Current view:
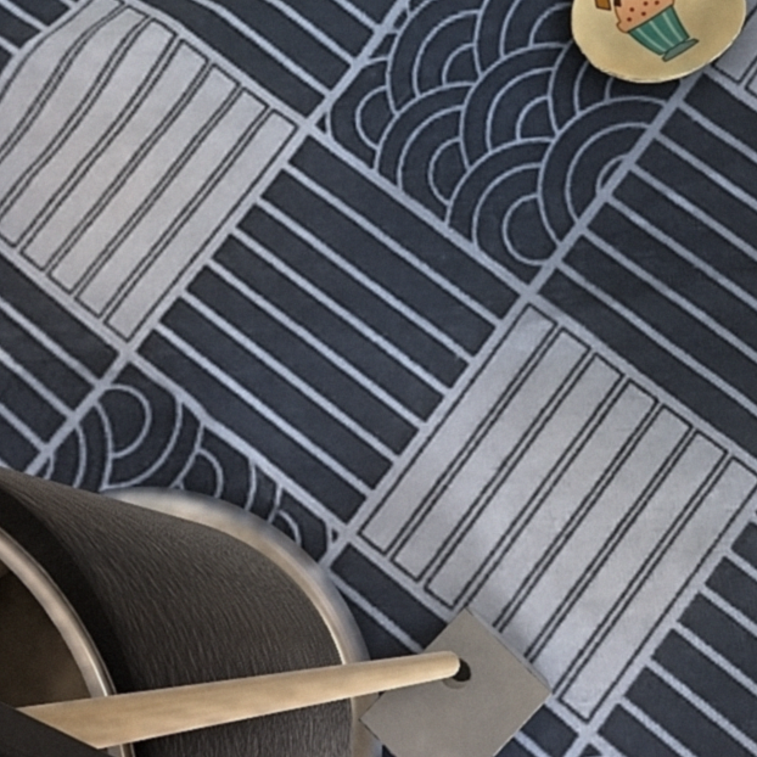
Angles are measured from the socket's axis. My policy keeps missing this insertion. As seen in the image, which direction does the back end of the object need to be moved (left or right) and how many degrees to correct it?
Right, 11.5 degrees
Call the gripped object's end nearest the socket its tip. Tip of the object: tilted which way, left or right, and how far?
11.5° to the right
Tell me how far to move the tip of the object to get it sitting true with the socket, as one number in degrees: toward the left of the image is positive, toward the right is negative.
11.5°
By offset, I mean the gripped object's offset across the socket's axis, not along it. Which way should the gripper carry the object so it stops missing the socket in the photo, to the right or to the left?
It should carry it to the right.
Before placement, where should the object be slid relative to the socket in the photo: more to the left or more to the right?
It should be slid more to the right.
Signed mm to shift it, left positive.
-1 mm
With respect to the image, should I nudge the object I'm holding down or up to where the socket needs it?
down
